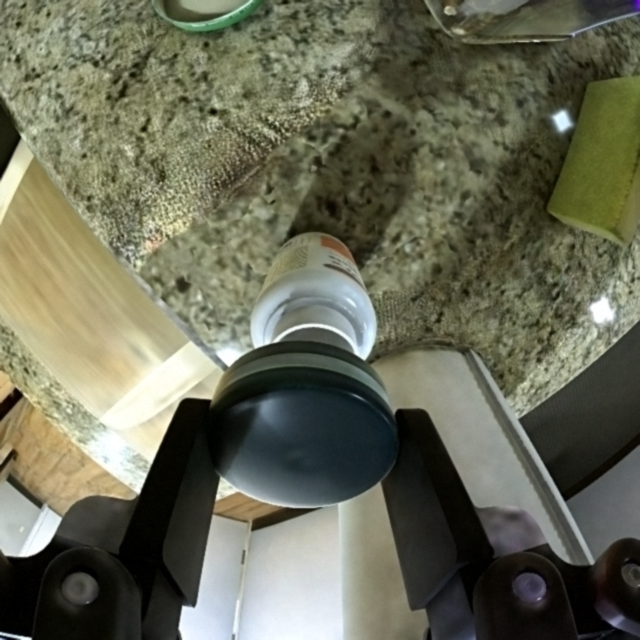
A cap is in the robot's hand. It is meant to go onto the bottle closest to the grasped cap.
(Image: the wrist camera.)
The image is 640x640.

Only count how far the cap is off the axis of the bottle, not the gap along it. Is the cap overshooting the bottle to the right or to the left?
left

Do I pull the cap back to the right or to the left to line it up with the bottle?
right

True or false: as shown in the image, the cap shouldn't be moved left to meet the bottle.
True

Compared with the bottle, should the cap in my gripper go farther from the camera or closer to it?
It should go farther from the camera.
